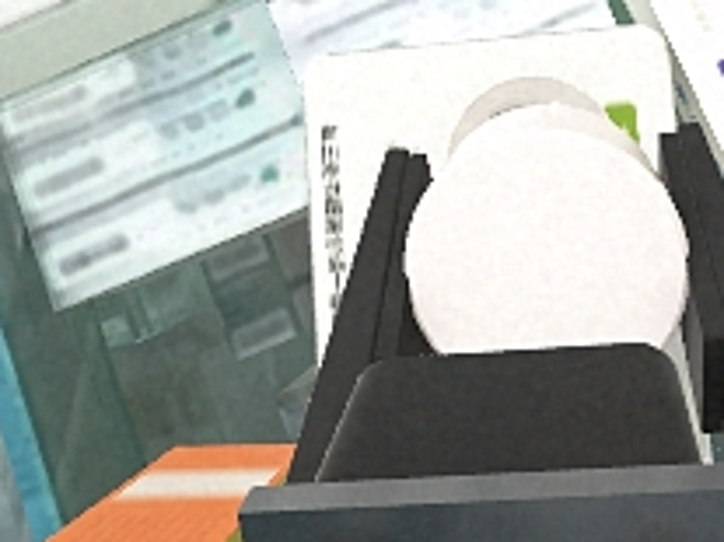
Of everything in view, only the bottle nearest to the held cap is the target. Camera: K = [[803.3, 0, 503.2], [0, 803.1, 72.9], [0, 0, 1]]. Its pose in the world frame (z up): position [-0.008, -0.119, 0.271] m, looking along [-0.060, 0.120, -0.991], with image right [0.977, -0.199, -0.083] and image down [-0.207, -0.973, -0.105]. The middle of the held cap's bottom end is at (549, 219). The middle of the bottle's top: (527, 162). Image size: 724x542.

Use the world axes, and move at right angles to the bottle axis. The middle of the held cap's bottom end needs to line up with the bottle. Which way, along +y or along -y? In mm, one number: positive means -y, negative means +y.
-10.6

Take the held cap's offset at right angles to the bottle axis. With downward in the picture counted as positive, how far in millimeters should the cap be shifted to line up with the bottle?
-9.8 mm

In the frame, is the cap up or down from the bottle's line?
It's down from the line in the frame.

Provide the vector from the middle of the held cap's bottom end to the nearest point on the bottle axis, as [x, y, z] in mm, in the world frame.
[-2.8, 10.6, 0.0]

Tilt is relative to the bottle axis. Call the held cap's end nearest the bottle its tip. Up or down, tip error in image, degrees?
Up 11°

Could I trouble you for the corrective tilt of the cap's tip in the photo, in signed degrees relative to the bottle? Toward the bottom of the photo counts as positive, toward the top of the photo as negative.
+11°

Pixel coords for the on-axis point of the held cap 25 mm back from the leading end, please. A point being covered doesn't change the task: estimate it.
(545, 267)

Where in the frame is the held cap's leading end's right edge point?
(667, 220)

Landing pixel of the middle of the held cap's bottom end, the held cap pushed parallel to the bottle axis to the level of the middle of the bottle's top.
(552, 212)

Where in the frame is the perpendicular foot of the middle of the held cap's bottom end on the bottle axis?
(521, 162)

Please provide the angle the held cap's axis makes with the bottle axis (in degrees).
11°
